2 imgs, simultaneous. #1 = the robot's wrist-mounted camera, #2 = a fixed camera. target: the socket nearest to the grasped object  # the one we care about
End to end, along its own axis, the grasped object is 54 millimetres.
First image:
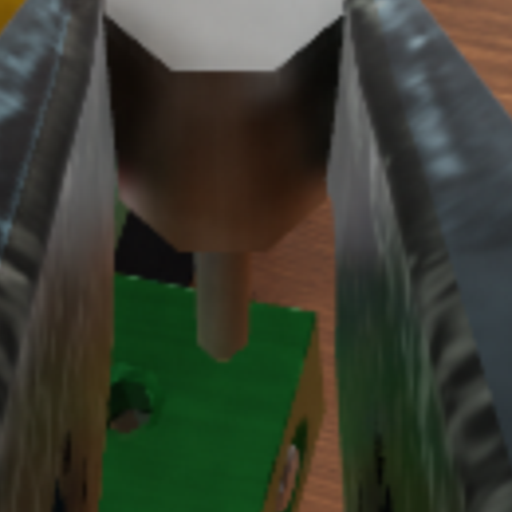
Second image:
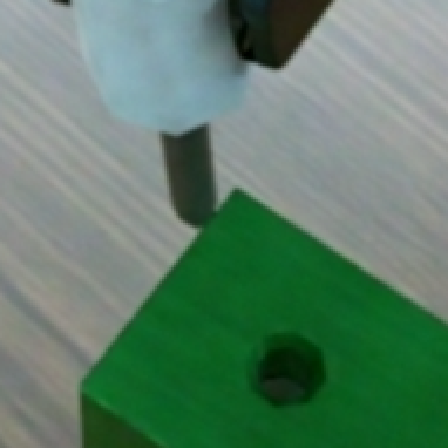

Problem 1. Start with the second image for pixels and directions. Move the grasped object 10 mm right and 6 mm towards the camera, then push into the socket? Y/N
No. Swing the grasped object's upper end 5° right, pivoting on its bottom. Then make that move, and push it straight in.
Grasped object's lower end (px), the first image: [222, 353]
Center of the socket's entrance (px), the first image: [122, 401]
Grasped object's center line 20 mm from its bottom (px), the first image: [223, 247]
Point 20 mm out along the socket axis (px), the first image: [91, 319]
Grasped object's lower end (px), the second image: [197, 221]
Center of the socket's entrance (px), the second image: [285, 369]
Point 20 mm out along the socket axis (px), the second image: [296, 291]
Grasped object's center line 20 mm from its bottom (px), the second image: [183, 123]
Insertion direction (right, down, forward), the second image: [0.00, 0.38, 0.93]
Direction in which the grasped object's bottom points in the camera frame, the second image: [0.08, 0.39, 0.92]
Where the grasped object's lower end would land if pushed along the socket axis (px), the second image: [193, 302]
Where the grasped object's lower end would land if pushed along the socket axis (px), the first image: [239, 431]
